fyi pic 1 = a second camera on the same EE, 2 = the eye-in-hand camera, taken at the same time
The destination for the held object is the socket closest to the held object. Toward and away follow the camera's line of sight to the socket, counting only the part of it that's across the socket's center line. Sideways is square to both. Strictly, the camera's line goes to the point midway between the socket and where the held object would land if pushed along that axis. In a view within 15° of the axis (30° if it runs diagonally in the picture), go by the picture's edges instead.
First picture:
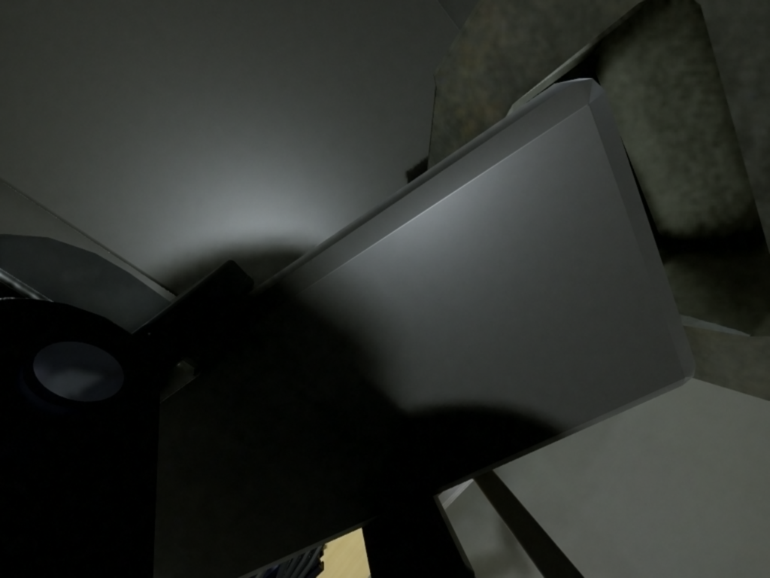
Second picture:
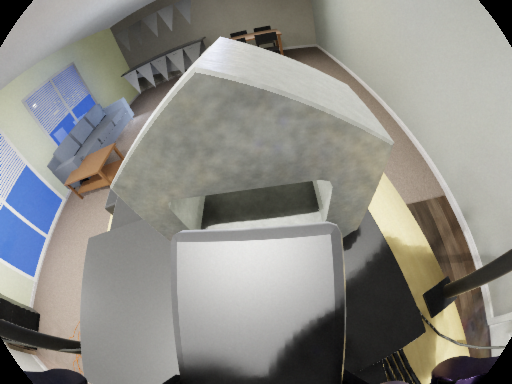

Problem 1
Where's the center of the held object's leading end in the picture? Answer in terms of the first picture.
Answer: (595, 235)
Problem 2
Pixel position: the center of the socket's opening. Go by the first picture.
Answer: (622, 212)
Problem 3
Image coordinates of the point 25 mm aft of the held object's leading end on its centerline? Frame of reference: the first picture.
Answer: (496, 291)
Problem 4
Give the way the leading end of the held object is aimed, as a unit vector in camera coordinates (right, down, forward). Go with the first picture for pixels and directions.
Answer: [0.84, -0.52, -0.16]
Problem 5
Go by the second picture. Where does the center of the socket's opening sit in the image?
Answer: (251, 215)
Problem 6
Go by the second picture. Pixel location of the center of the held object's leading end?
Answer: (256, 231)
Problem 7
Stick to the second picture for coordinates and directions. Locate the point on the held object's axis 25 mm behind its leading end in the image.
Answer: (258, 290)
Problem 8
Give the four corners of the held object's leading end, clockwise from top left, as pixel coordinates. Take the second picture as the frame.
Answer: (171, 228), (338, 218), (324, 229), (203, 237)
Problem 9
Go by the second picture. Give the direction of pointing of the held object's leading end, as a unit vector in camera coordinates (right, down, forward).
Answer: [-0.04, -0.95, 0.31]
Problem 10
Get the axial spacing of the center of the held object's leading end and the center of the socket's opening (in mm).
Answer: 7
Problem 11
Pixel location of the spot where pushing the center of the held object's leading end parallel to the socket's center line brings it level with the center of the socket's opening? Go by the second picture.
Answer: (255, 217)
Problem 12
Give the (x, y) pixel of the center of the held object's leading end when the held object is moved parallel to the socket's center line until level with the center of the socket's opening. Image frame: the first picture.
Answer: (614, 218)
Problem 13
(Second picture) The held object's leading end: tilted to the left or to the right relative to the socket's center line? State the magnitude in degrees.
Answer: 1 degree left
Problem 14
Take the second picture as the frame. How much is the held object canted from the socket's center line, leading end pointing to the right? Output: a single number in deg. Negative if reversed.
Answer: -1
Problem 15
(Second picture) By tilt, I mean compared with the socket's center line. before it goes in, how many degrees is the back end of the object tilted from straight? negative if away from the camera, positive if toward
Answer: -19°
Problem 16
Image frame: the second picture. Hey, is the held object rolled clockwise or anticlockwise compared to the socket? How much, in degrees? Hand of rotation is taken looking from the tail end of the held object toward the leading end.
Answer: 1 degree clockwise
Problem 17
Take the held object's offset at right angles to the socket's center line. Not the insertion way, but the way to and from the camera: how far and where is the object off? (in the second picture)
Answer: 2 mm too far from the camera
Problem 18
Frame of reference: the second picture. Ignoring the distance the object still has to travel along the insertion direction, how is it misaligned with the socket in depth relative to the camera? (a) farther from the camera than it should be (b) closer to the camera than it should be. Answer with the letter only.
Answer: a
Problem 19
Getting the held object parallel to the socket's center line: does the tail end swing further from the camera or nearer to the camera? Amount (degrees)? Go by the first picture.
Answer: 14 degrees nearer
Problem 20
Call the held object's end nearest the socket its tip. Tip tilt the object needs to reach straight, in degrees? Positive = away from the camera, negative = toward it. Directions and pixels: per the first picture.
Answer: +14°
